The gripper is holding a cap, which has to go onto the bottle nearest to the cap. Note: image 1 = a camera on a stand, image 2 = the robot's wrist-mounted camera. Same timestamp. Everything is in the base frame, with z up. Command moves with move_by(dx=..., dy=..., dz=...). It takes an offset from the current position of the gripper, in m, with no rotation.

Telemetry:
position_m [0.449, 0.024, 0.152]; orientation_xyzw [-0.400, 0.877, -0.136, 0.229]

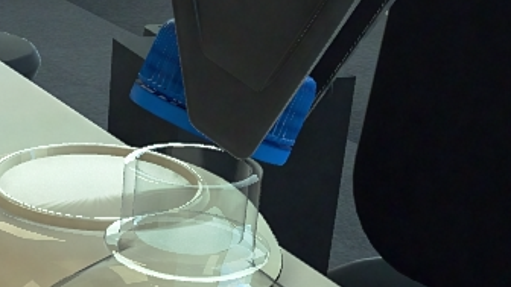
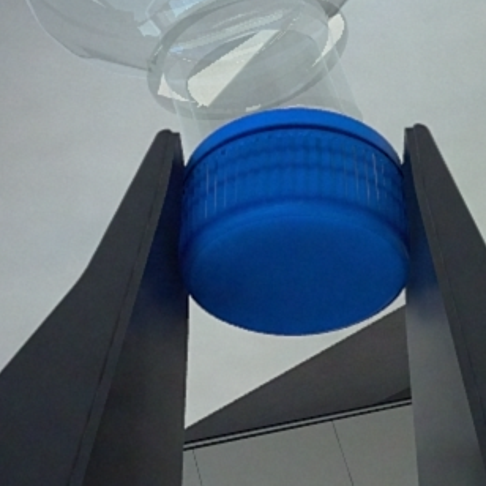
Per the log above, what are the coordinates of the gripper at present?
[0.449, 0.024, 0.152]

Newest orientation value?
[-0.400, 0.877, -0.136, 0.229]

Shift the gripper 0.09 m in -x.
move_by(dx=-0.090, dy=0.000, dz=0.000)
